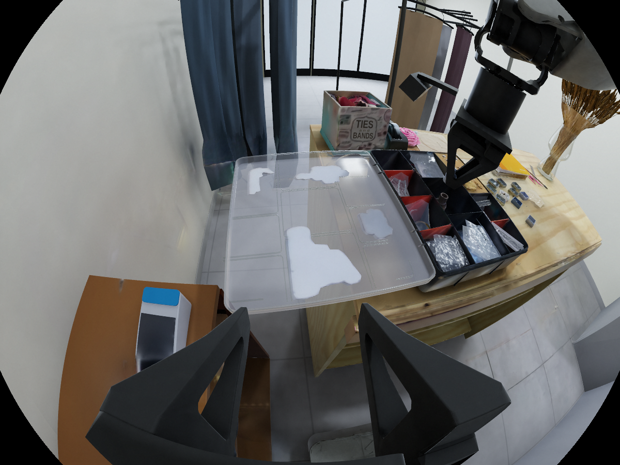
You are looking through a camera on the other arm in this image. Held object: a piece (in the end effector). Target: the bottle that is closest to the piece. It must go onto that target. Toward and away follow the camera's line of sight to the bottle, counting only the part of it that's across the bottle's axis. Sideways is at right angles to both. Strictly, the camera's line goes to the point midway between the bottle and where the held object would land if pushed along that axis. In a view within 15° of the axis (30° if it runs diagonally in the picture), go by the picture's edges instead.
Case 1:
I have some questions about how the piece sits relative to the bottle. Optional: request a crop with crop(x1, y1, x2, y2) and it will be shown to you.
crop(400, 130, 500, 230)
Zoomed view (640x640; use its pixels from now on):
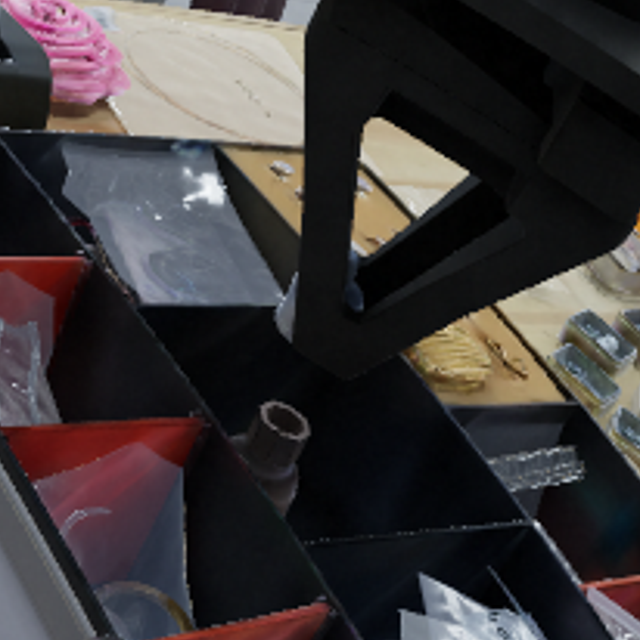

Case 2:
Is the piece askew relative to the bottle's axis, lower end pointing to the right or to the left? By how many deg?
right, 1°

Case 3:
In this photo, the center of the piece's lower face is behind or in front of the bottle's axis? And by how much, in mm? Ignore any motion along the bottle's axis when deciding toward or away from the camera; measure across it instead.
behind, 1.4 mm

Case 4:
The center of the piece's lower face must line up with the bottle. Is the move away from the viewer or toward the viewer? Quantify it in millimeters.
toward, 1.4 mm

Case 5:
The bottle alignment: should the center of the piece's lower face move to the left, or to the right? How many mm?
right, 4.0 mm
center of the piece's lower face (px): [310, 331]
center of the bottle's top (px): [285, 420]
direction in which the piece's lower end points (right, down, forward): [0.02, 0.60, 0.80]
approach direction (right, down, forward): [-0.03, 0.64, 0.77]
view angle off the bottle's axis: 58°

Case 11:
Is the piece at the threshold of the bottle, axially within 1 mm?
no
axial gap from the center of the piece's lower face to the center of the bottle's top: 22.0 mm
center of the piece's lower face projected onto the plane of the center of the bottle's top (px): [271, 408]
